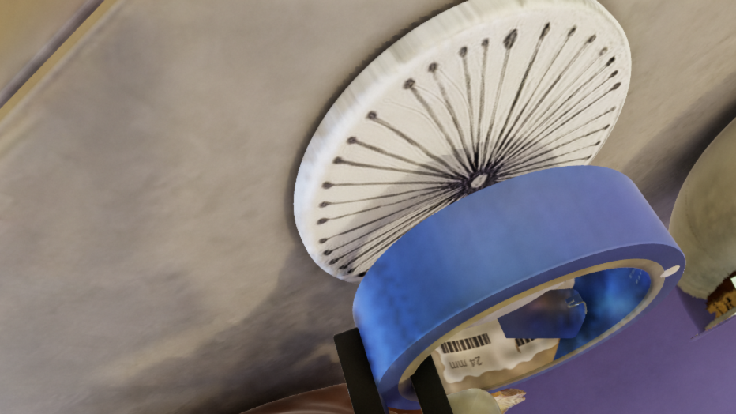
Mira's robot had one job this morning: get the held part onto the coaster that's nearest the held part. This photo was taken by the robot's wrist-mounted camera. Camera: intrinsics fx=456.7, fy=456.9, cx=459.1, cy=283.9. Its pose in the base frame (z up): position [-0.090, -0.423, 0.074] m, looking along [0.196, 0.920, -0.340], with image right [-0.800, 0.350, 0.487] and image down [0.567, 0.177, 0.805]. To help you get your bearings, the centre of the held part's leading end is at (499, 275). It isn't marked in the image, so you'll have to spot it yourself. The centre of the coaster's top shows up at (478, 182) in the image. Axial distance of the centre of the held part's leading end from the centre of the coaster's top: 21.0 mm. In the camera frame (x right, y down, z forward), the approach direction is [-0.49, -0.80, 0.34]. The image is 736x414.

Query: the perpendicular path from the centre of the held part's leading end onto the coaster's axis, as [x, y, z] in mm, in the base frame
[-11.6, -18.1, 0.0]
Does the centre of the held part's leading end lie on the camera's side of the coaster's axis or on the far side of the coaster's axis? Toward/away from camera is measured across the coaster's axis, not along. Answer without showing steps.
far side
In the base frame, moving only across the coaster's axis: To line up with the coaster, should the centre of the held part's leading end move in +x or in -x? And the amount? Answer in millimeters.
-x, 11.6 mm
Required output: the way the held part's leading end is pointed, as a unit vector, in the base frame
[-0.10, 0.12, -0.99]
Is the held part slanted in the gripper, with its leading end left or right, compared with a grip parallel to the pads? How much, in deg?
0°
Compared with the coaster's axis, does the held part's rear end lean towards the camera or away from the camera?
towards
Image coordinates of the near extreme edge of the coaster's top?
(409, 61)
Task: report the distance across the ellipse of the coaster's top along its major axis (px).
387 px
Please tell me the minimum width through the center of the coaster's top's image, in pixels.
199 px
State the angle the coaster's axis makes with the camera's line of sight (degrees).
61°
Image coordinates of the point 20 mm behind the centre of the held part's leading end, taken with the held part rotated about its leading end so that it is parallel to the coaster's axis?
(534, 327)
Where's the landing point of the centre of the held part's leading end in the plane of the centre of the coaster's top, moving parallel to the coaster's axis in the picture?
(467, 224)
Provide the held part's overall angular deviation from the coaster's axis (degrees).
9°
